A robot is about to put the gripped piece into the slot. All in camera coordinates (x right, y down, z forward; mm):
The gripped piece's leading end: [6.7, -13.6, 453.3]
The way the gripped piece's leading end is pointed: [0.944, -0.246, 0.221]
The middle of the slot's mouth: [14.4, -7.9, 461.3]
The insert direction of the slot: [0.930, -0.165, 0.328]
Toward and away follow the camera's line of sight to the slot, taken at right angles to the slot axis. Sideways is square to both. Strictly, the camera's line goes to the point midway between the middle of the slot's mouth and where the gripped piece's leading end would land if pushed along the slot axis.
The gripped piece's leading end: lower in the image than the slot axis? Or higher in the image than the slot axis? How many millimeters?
7 mm higher

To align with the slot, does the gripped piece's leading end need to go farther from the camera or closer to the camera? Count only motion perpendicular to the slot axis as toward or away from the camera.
Farther

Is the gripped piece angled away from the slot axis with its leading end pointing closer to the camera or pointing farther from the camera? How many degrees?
6° closer

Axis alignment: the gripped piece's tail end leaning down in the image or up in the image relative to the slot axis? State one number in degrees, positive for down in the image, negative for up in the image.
5
